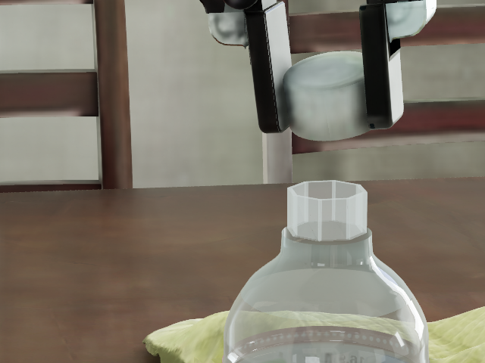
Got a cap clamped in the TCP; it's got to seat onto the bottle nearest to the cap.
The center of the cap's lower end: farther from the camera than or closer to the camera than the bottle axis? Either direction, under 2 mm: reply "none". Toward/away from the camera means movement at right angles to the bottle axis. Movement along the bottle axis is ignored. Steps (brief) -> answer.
Bottom at x=338, y=119, bottle at x=327, y=190
Gap along the axis ≈ 21.2 mm
Pushed straight on, it lands at x=337, y=186
Its miss has a component of 3.3 px farther from the camera
Scale that way ≈ 0.83 px/mm
Offset = 3.3 / 0.83 = 4.0 mm
So: Farther

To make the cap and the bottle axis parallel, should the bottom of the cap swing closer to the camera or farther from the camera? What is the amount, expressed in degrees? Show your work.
If it were straight, the cap would be seen about 77° from end-on
It's seen about 65° from end-on
Its back end leans 77 - 65 = 12° closer to the camera, so its bottom points farther from the camera
So: Closer, 12 degrees

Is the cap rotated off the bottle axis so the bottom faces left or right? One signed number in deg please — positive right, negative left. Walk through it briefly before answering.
Bottom at x=338, y=119
10 mm back along its center line: x=333, y=89
If it were straight, that would be at x=338, y=87
The difference has a component of 5.1 px left
At about 3.31 px/mm, that's 5.1 / 3.31 = 1.5 mm
Its back end leans asin(1.5 / 10) = 9° that way, so its bottom points right
So: +9

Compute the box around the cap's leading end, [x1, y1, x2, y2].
[289, 98, 386, 141]

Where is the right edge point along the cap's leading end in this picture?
x=387, y=112

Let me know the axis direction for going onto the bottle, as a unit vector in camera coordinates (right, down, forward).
[0.00, 0.97, 0.25]
